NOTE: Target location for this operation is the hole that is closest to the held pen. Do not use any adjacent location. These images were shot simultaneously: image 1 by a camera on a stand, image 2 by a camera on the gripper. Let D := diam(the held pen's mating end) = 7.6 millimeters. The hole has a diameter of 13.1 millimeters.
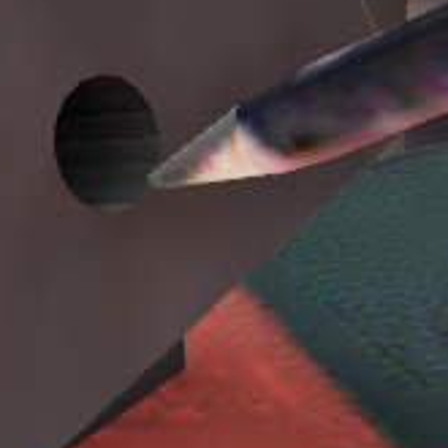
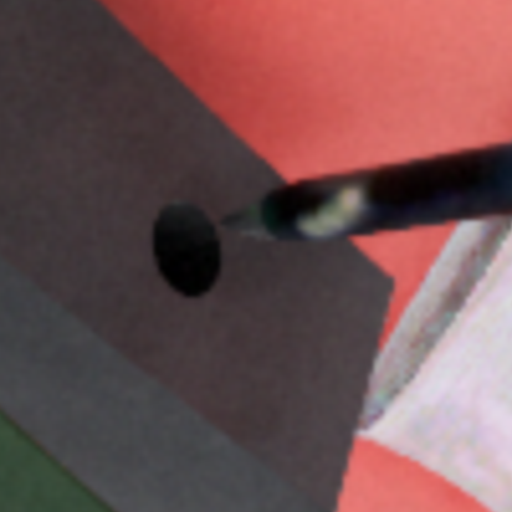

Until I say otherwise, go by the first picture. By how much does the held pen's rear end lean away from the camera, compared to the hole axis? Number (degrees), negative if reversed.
+3

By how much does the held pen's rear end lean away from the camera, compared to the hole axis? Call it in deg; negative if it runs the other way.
+3

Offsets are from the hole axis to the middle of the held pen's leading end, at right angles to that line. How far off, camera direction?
1 mm too far from the camera.

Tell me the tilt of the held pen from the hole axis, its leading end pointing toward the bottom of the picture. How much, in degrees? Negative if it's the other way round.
+15

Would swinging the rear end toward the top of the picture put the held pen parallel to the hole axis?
no

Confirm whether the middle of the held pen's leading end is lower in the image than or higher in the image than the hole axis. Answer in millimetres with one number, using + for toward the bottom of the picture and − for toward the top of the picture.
+4

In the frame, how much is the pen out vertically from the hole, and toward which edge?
4 mm, toward the bottom edge
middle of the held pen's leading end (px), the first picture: [154, 181]
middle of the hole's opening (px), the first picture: [108, 143]
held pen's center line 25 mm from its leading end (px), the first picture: [359, 94]
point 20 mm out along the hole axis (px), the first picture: [264, 132]
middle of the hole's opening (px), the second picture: [187, 248]
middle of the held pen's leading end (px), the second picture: [225, 223]
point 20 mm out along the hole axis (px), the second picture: [299, 223]
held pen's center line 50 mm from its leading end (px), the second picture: [467, 185]
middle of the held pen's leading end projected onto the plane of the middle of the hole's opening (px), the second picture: [199, 229]
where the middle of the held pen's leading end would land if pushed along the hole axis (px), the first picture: [119, 183]
